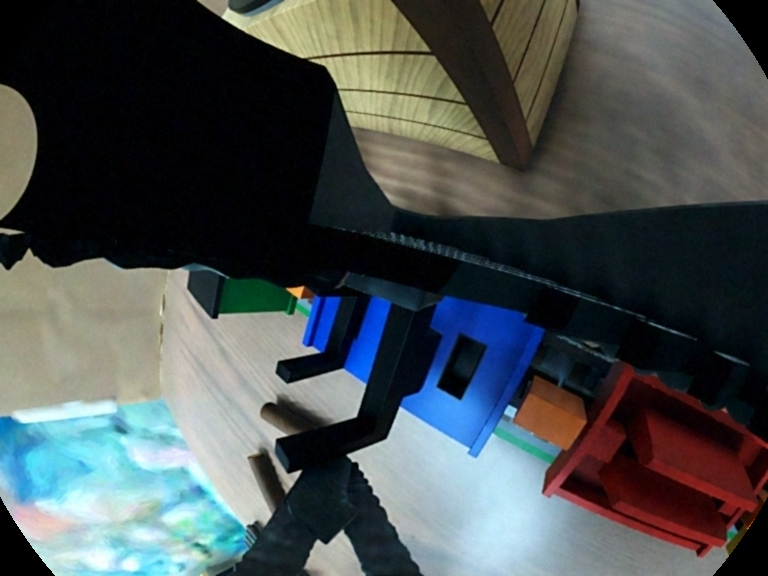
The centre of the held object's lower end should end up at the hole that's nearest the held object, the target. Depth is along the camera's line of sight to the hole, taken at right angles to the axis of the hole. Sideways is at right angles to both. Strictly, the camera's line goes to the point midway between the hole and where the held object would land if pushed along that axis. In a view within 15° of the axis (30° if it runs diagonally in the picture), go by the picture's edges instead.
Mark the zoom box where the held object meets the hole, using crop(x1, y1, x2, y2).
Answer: crop(210, 200, 540, 530)
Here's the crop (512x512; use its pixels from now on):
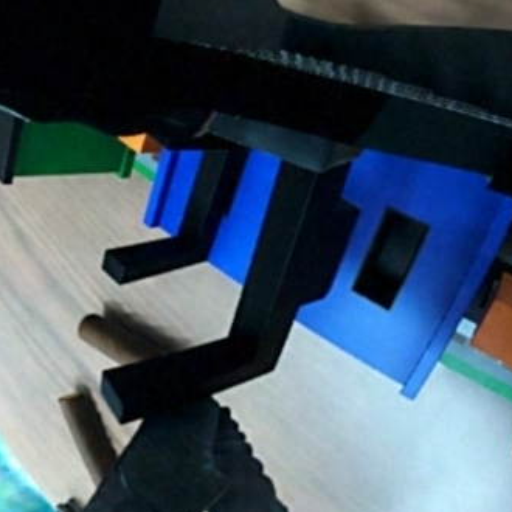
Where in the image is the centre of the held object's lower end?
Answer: [334, 243]
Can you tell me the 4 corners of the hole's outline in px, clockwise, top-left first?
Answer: [388, 210], [425, 228], [387, 307], [354, 288]
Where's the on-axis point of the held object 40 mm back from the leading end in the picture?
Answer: [143, 282]
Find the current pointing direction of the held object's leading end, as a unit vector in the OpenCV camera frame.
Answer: [0.73, 0.02, 0.68]
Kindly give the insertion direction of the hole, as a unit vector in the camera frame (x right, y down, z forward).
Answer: [0.54, 0.02, 0.84]
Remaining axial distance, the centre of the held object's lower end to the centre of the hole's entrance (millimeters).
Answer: 24 mm
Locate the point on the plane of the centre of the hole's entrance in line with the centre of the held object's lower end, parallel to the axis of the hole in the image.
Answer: [376, 224]
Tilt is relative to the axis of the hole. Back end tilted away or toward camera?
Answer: away
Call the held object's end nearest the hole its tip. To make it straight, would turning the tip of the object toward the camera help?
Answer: No
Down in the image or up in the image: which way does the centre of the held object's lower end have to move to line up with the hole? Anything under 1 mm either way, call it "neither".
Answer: Down
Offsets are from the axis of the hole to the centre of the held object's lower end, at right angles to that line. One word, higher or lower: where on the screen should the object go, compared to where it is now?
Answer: lower
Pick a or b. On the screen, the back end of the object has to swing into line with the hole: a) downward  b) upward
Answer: a
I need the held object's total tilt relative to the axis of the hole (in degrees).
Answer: 14.6°
